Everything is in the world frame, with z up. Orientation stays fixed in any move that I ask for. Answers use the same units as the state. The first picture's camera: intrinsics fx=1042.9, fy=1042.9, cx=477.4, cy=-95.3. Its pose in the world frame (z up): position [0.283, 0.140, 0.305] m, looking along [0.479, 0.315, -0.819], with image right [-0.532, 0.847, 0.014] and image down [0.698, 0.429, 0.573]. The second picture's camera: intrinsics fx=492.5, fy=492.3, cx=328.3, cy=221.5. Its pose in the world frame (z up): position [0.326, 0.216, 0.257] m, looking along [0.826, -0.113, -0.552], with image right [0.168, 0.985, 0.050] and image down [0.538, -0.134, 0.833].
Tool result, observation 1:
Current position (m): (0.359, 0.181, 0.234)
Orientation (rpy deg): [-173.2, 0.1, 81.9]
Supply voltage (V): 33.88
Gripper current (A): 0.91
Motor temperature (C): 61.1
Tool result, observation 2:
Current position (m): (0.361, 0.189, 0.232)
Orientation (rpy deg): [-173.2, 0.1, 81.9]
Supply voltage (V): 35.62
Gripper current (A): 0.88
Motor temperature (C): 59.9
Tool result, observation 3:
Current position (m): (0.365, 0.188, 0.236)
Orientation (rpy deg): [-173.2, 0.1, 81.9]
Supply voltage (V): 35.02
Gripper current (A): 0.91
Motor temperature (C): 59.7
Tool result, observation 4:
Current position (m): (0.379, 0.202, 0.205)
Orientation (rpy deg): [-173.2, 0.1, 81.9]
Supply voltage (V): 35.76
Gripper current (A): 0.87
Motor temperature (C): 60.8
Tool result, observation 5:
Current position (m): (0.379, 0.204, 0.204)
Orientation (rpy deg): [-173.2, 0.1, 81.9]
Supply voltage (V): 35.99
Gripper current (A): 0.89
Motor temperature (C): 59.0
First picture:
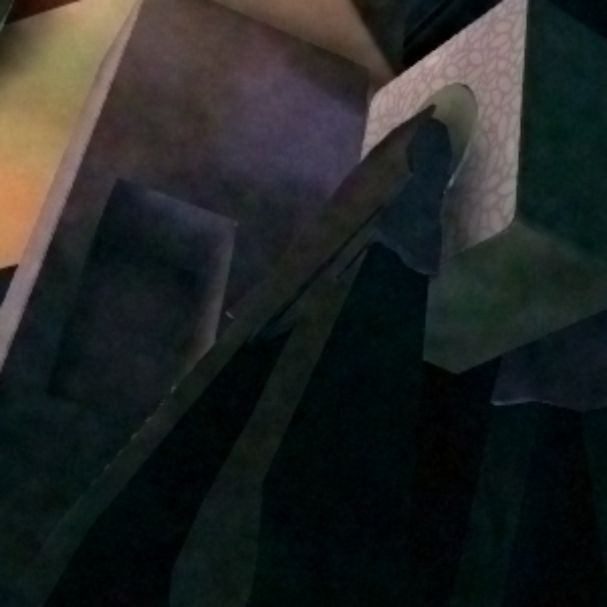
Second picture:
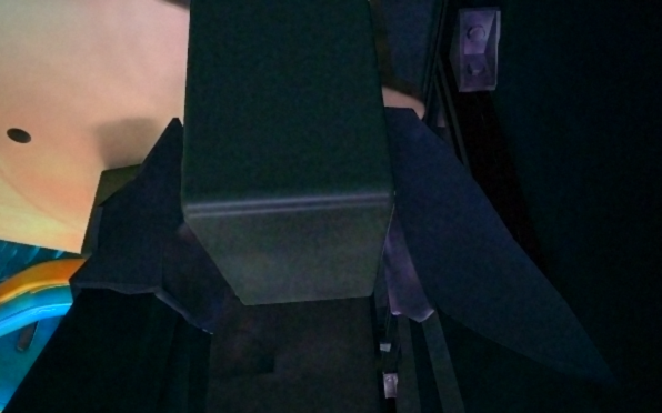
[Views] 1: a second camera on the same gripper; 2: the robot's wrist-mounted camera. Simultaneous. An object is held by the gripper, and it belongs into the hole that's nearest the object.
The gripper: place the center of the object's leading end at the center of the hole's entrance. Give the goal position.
(0.416, 0.178, 0.203)
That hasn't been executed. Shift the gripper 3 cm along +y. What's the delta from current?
(0.000, 0.030, 0.000)
